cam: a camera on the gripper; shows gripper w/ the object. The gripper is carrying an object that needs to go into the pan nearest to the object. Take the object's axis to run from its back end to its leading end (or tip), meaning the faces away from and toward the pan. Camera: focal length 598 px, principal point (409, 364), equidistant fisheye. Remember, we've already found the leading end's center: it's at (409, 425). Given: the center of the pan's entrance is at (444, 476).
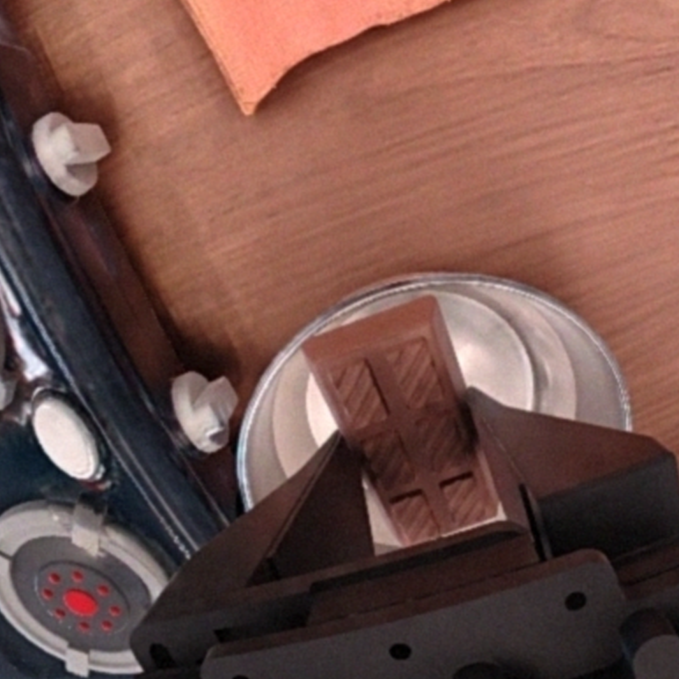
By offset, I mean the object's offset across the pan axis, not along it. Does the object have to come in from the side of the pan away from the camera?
No

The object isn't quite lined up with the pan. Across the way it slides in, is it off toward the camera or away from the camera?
toward

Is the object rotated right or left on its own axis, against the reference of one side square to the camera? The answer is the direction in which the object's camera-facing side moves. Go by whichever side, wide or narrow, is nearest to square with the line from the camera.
Left

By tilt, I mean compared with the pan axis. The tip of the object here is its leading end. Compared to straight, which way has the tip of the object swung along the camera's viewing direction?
Toward the camera

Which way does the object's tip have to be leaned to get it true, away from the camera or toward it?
Away

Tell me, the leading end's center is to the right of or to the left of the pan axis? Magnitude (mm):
Left, 5.5 mm

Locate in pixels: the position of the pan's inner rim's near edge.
(396, 292)

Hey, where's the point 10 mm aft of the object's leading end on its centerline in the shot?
(415, 448)

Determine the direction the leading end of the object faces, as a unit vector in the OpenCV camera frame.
[-0.13, -0.46, 0.88]

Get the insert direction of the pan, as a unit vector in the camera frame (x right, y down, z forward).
[-0.11, -0.39, 0.91]

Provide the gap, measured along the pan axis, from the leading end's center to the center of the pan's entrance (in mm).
5.6 mm

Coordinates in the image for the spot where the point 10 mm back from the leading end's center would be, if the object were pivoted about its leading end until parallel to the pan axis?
(414, 445)

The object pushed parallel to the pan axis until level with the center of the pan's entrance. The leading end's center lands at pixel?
(407, 415)

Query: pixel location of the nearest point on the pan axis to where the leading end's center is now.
(447, 487)
